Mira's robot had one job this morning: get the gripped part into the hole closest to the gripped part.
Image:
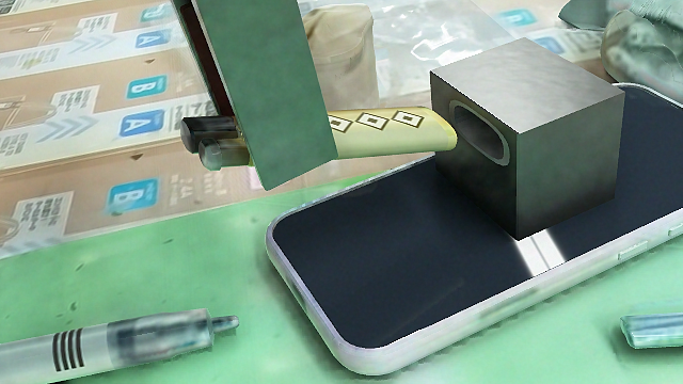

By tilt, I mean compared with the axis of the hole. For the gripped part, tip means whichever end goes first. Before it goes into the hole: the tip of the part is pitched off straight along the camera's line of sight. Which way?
Away from the lens

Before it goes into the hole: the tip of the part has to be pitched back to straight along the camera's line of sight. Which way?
Toward the lens

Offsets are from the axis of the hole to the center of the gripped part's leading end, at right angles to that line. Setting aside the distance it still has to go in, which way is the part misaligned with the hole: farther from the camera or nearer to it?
Farther

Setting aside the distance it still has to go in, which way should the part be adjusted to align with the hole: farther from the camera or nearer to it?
Nearer

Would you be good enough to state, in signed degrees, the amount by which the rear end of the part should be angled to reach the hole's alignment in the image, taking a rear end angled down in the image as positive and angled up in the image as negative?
+14°

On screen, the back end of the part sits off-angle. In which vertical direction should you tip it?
Down
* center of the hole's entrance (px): [477, 131]
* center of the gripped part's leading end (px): [438, 127]
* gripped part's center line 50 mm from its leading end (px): [295, 137]
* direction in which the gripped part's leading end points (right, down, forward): [0.89, -0.10, 0.44]

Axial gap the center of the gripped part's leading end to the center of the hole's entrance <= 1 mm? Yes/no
no
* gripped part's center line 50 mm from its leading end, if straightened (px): [297, 181]
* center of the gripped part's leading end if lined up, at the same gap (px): [459, 139]
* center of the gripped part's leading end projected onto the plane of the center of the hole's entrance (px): [456, 120]
